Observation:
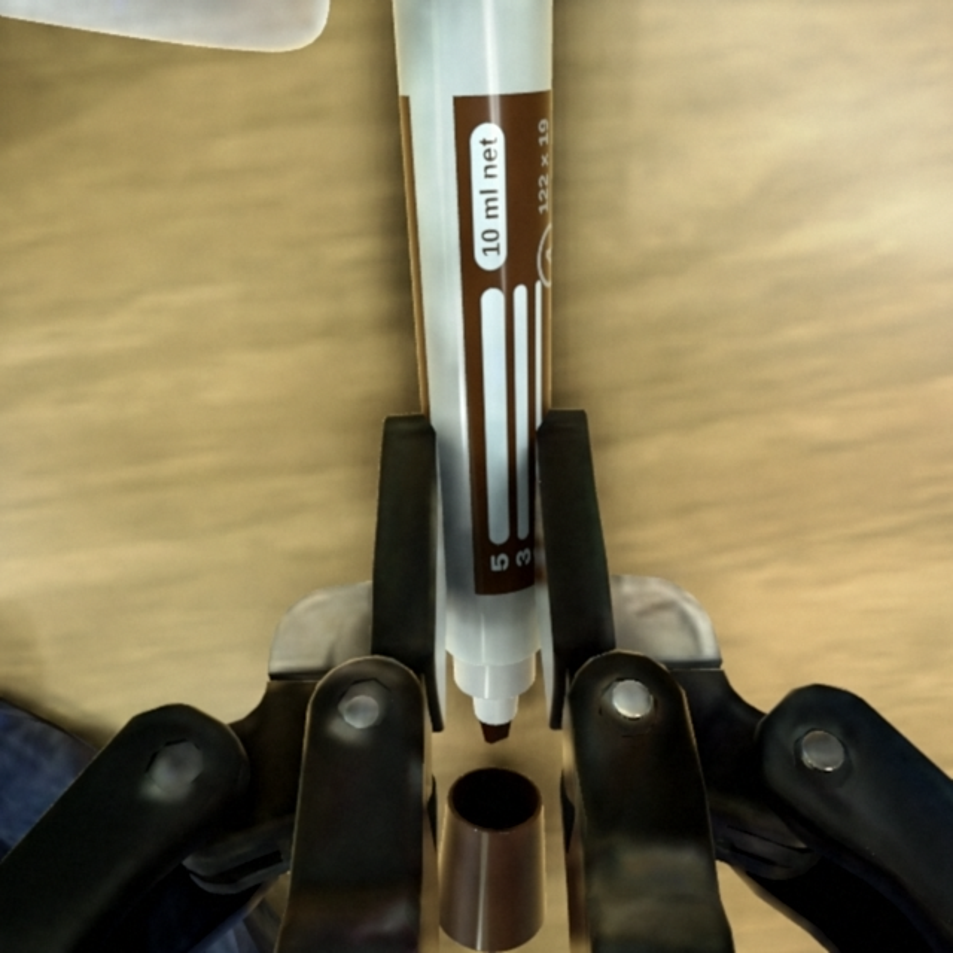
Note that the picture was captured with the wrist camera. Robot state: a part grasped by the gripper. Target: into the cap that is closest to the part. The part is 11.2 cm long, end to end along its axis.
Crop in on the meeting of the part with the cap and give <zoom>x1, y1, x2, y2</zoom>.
<zoom>340, 570, 650, 880</zoom>
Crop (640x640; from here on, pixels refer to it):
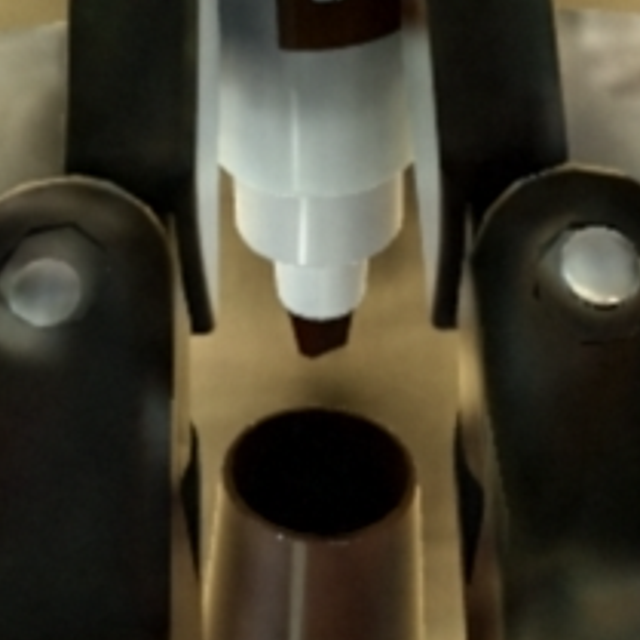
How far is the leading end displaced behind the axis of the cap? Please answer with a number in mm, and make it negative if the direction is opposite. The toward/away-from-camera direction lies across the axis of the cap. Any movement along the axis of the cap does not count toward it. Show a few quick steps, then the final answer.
Leading end at [327, 355], cap at [319, 469]
Gap along the axis ≈ 7.6 mm
Pushed straight in, it lands at [323, 434]
Its miss has a component of 35.6 px away from the viewer
Scale that way ≈ 8.72 px/mm
Offset = 35.6 / 8.72 = 4.1 mm
Final answer: +4.1
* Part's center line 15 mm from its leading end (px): [322, 195]
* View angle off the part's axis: 50°
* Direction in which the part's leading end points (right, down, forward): [0.03, 0.91, 0.41]
